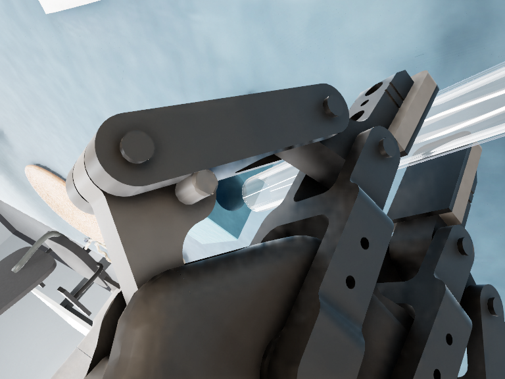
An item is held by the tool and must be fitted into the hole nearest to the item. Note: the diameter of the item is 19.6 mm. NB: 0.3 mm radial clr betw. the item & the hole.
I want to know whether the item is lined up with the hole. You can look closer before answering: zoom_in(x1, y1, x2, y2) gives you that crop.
zoom_in(190, 130, 320, 260)
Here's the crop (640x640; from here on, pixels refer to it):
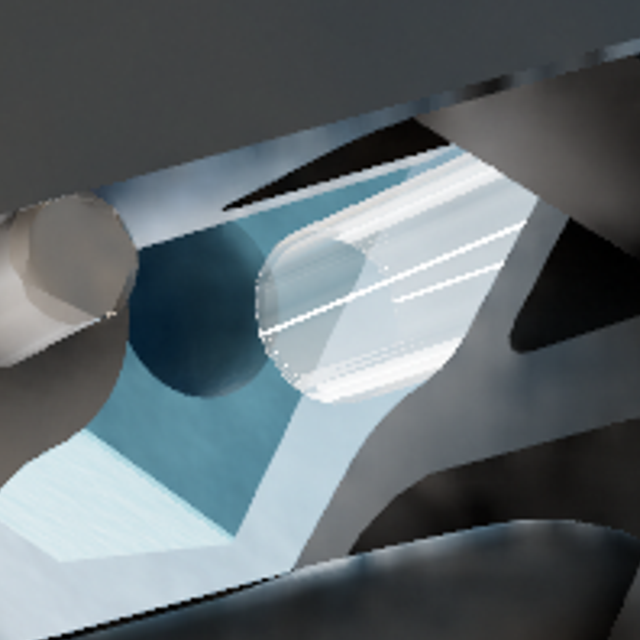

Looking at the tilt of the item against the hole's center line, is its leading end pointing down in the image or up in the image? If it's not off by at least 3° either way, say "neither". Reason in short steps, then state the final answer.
Leading end at [330, 315]
20 mm back along its center line: [440, 273]
If it were straight, that would be at [447, 285]
The difference has a component of 13.8 px up in the image
At about 9.95 px/mm, that's 13.8 / 9.95 = 1.4 mm
Its tail end leans asin(1.4 / 20) = 4° that way, so its leading end points down in the image
Answer: Down

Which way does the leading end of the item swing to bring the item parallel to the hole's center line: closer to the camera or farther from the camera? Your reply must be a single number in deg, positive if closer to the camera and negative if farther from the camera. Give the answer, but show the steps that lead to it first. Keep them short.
If it were straight, the item would be seen about 38° from end-on
It's seen about 36° from end-on
Its tail end leans 38 - 36 = 2° closer to the camera, so its leading end points farther from the camera
Answer: +2

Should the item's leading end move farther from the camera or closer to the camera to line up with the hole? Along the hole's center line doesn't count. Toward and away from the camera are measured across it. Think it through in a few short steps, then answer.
Leading end at [330, 315], hole at [200, 302]
Gap along the axis ≈ 2.0 mm
Pushed straight in, it lands at [319, 318]
Its miss has a component of 109.8 px farther from the camera
Scale that way ≈ 7.51 px/mm
Offset = 109.8 / 7.51 = 14.6 mm
Answer: Closer

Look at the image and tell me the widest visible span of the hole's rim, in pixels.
193

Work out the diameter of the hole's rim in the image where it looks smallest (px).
158

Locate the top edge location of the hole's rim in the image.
[175, 209]

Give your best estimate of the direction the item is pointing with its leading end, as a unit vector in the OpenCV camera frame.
[-0.55, 0.22, 0.81]

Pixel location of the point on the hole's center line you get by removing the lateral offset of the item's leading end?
[211, 299]

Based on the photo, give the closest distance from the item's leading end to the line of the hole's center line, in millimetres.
15.4
